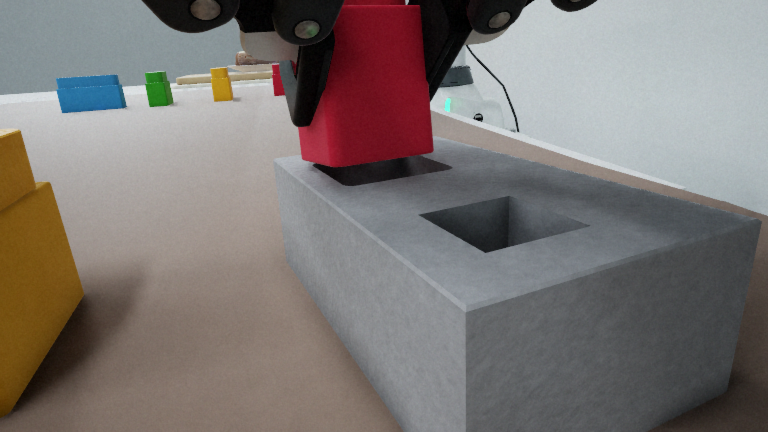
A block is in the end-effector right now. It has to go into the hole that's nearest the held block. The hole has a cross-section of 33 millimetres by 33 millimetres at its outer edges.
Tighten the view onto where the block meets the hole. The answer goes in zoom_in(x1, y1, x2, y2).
zoom_in(210, 0, 540, 330)
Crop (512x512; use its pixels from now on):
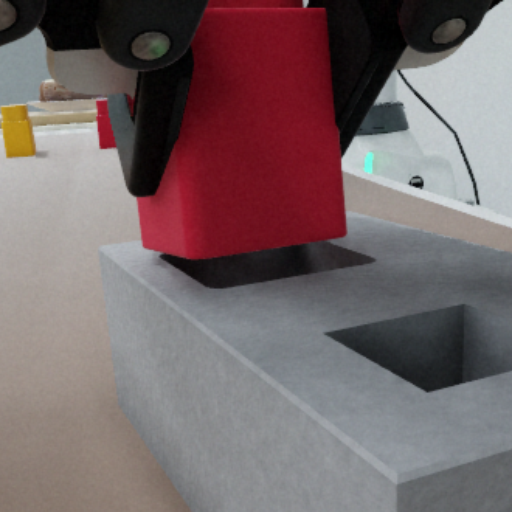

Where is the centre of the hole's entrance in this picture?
(262, 257)

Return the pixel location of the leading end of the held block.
(240, 242)

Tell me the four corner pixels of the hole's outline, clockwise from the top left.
(154, 254), (300, 232), (383, 261), (212, 290)

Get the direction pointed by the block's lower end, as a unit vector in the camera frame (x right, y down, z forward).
[0.09, 0.97, 0.23]

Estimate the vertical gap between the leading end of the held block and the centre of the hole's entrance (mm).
3.4

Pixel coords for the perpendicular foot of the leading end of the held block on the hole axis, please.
(261, 240)

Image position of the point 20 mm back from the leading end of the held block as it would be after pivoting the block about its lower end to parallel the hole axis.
(233, 132)

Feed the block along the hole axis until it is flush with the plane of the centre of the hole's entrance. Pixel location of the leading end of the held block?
(242, 260)

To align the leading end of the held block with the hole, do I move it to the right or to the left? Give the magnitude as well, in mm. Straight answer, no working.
3.9 mm right

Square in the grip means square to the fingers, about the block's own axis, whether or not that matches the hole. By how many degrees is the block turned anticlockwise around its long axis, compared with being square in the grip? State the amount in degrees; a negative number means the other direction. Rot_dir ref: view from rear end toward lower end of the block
6

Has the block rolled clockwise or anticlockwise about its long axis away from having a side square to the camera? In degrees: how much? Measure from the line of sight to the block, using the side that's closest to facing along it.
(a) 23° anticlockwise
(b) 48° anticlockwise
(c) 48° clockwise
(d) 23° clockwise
a

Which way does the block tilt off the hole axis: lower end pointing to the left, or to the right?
Right

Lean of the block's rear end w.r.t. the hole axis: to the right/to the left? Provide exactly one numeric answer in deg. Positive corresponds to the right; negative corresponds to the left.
-2

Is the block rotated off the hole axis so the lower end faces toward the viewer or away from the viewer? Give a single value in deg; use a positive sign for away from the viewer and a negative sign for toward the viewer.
-5

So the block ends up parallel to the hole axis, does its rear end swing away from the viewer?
No

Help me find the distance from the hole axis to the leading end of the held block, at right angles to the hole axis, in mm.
4.1
